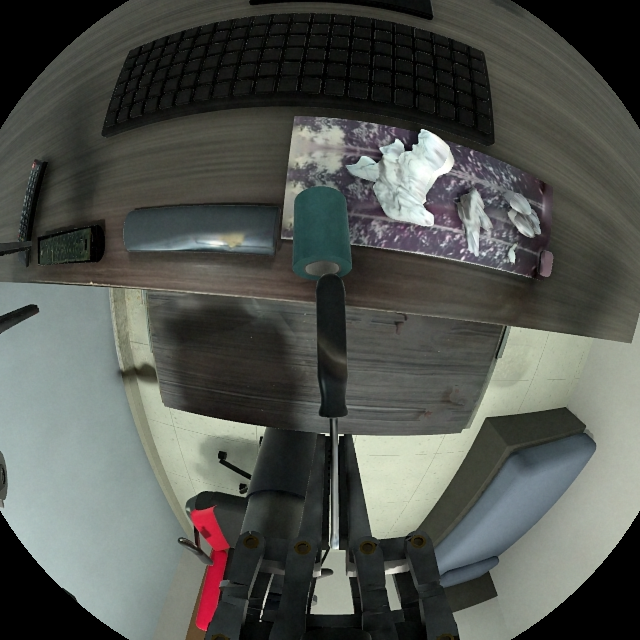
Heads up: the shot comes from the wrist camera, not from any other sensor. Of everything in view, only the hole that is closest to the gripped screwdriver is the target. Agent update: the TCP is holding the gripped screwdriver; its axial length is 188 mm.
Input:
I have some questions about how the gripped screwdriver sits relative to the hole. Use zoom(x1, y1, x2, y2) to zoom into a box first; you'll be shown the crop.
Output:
zoom(250, 220, 390, 360)
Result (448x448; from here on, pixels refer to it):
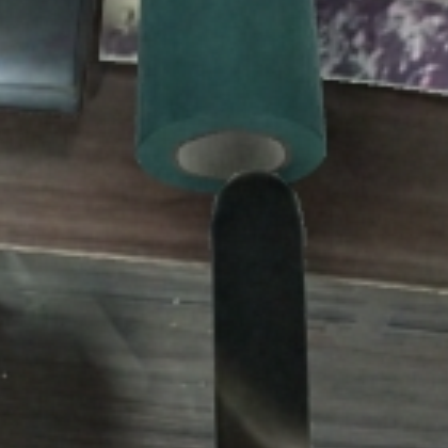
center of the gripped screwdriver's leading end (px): x=255, y=174
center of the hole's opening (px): x=231, y=156
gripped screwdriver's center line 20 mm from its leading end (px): x=258, y=270
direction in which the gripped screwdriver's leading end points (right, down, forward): [-0.02, -0.98, 0.20]
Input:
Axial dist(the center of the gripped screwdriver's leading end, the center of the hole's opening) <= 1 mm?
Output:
yes
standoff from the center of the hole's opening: 0 mm
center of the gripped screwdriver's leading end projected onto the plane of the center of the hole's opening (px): x=255, y=173
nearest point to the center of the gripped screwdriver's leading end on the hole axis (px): x=231, y=157
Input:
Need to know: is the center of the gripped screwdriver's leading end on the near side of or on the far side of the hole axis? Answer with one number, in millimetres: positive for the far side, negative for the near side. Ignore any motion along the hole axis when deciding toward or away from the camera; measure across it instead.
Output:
8
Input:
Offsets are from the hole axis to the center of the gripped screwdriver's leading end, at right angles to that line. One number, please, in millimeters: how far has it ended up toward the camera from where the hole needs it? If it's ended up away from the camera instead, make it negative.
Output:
-8 mm
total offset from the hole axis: 10 mm
